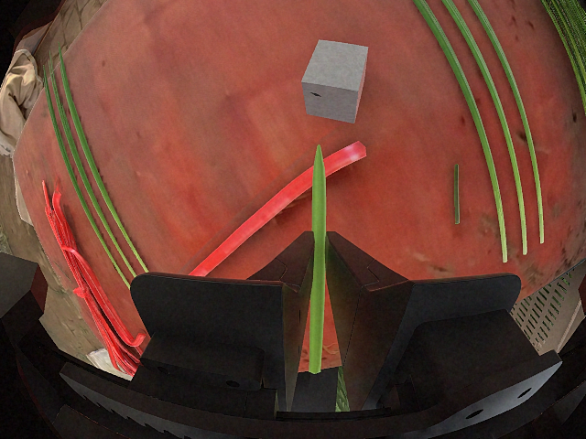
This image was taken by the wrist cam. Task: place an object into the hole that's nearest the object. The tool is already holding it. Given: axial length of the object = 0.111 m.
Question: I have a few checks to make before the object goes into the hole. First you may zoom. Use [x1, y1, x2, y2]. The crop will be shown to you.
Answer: [260, 30, 430, 200]
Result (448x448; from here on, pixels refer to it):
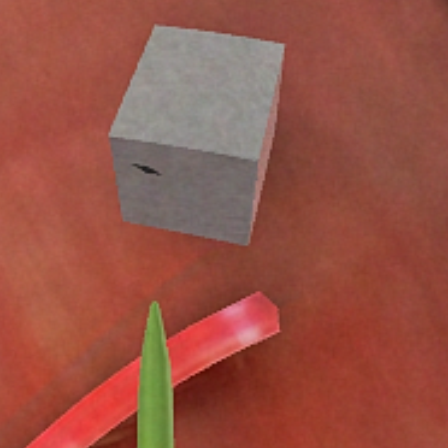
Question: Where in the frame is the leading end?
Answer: (154, 301)
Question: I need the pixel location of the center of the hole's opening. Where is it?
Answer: (147, 169)
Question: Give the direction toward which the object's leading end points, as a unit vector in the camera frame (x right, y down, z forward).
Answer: [0.03, -0.98, 0.20]
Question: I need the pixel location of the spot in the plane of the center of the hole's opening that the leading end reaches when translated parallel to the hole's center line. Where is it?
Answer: (185, 201)
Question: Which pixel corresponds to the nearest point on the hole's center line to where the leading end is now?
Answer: (111, 271)
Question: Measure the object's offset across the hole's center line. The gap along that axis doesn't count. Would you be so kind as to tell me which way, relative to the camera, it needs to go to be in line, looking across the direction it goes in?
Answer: Toward the camera
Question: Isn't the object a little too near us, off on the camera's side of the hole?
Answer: No
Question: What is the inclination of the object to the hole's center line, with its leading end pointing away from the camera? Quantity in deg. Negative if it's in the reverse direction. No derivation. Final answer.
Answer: 2
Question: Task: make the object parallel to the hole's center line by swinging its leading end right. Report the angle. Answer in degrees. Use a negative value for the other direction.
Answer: 15
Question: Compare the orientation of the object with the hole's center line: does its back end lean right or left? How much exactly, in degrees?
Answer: right, 15°
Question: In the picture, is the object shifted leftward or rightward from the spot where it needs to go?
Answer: It's shifted rightward.
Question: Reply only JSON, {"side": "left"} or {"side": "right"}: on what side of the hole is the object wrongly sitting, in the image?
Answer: {"side": "right"}
